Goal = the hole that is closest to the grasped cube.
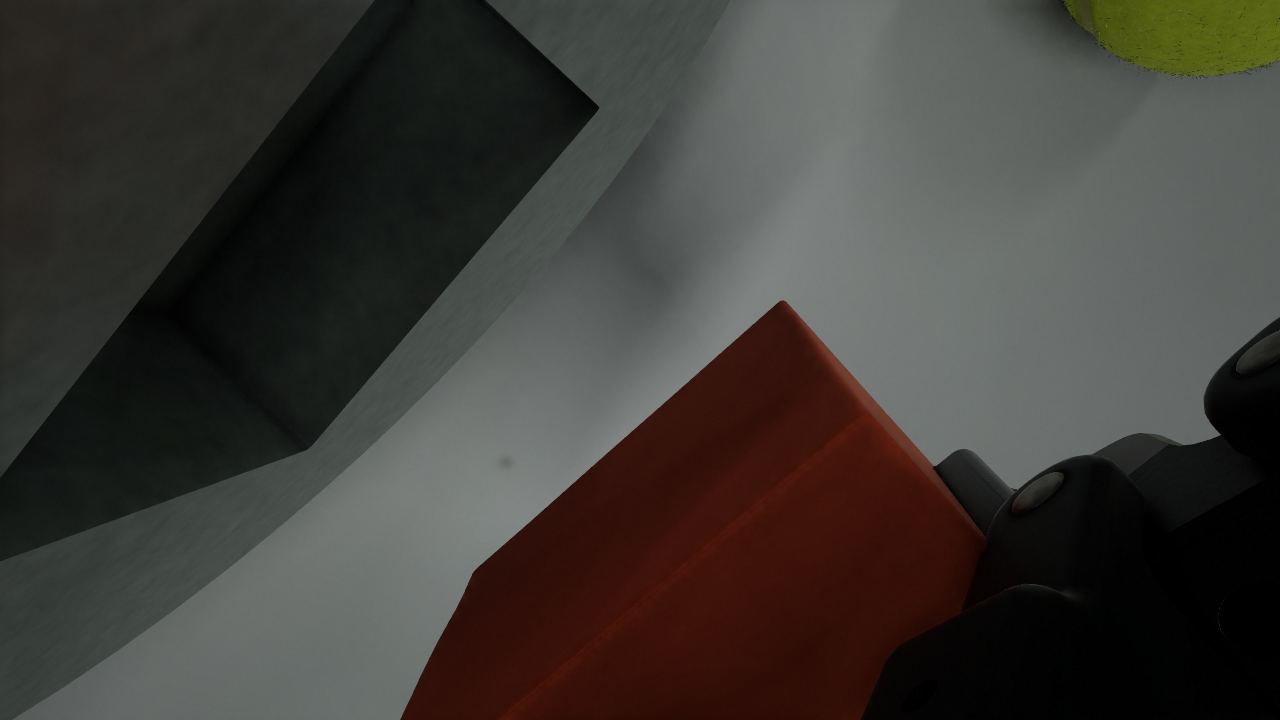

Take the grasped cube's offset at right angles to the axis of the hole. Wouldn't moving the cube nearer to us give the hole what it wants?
Yes

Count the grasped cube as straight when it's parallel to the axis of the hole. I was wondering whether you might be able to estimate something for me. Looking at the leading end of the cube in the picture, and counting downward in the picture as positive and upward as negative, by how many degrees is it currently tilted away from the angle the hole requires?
-2°

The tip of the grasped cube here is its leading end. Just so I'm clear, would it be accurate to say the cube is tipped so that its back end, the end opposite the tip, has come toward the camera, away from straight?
No

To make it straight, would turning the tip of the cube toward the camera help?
No
